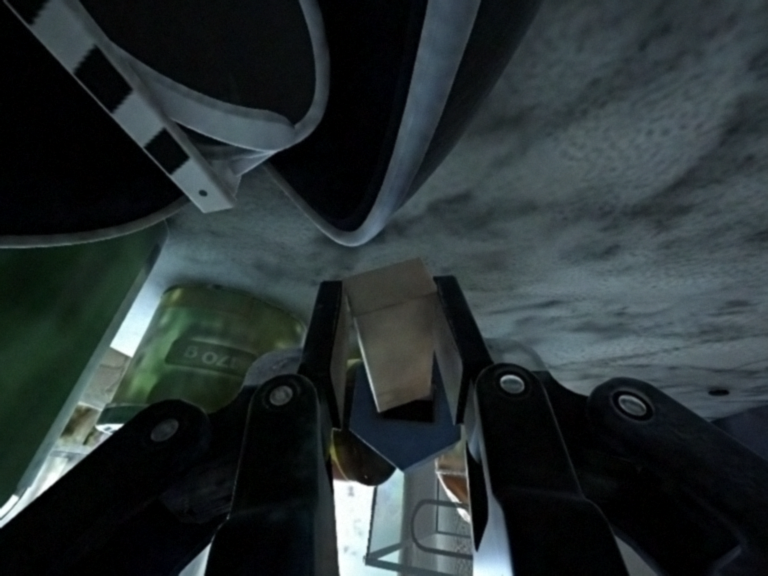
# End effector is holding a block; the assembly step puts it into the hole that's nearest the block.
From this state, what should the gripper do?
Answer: Swing the block's back end 8° toward the bottom of the picture, pivoting on its leading end. Turn it 24° clockwise, as seen from its back end. Move the block 3 mm right and 3 mm toward the bottom of the picture. Then guide it straight in.
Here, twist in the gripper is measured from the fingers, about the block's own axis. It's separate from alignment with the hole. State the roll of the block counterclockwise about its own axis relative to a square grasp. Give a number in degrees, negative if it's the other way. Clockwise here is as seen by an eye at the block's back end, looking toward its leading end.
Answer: 15
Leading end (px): (399, 389)
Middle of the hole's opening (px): (405, 400)
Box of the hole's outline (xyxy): [375, 379, 435, 422]
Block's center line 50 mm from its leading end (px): (393, 331)
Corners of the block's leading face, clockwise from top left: (369, 383), (418, 366), (430, 395), (378, 413)
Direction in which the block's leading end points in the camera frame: [0.07, 0.63, 0.77]
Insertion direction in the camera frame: [0.09, 0.51, 0.85]
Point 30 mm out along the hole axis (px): (403, 383)
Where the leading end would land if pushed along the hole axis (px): (400, 394)
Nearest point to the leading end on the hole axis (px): (405, 395)
